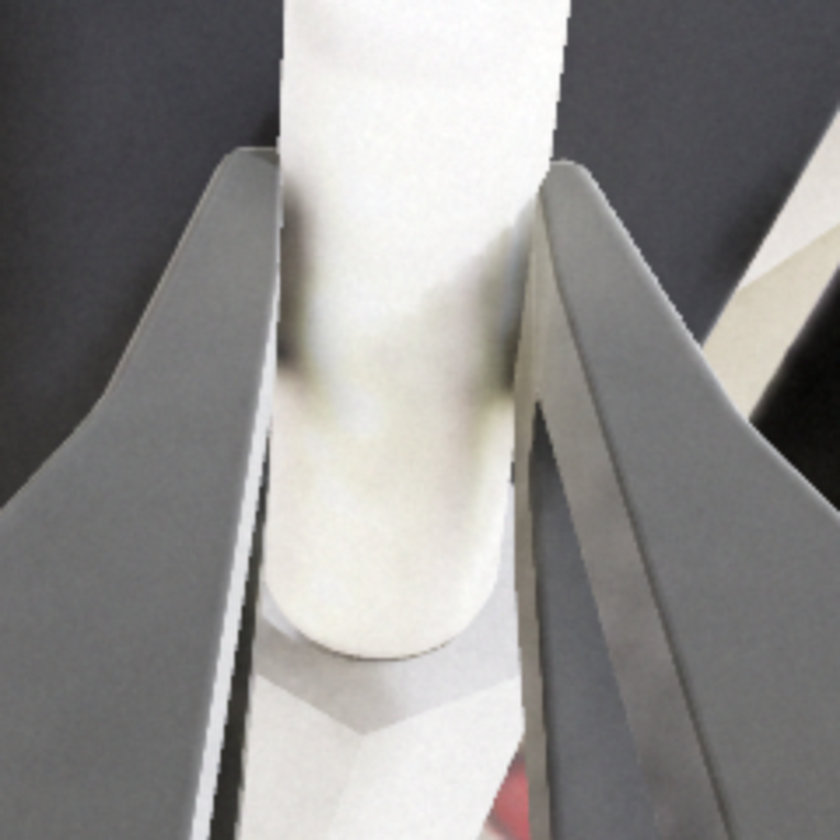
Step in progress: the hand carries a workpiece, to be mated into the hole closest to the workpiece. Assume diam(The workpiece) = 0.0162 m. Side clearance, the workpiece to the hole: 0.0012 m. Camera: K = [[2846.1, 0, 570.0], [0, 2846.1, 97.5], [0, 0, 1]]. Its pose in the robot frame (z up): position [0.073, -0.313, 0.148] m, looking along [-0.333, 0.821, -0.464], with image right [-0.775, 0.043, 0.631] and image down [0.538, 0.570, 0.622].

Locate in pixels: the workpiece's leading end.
(377, 585)
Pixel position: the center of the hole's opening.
(357, 556)
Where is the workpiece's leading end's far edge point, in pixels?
(403, 509)
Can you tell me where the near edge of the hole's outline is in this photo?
(322, 652)
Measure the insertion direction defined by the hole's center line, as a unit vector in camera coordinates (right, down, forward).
[-0.27, 0.74, 0.62]
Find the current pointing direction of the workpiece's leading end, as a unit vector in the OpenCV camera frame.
[-0.10, 0.76, 0.64]
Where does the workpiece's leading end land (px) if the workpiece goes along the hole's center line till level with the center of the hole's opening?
(368, 608)
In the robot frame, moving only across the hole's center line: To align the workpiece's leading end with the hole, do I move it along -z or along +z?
-z
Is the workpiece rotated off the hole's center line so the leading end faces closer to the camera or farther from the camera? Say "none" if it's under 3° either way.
none
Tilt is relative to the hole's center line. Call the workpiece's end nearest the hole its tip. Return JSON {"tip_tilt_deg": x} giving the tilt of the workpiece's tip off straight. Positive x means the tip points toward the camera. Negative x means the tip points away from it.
{"tip_tilt_deg": -2}
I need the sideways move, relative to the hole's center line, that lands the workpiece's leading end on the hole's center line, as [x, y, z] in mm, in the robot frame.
[-2.0, 0.9, -4.1]
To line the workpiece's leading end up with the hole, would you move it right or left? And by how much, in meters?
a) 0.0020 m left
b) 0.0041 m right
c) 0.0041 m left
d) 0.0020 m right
a
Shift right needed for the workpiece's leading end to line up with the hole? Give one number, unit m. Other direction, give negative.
-0.0020
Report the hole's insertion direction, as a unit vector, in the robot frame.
[0.40, 0.91, 0.00]
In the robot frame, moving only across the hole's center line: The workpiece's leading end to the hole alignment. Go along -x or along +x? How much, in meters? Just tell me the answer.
-x, 0.0020 m
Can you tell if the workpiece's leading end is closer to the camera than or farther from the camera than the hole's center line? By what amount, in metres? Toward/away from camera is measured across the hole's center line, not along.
closer, 0.0042 m
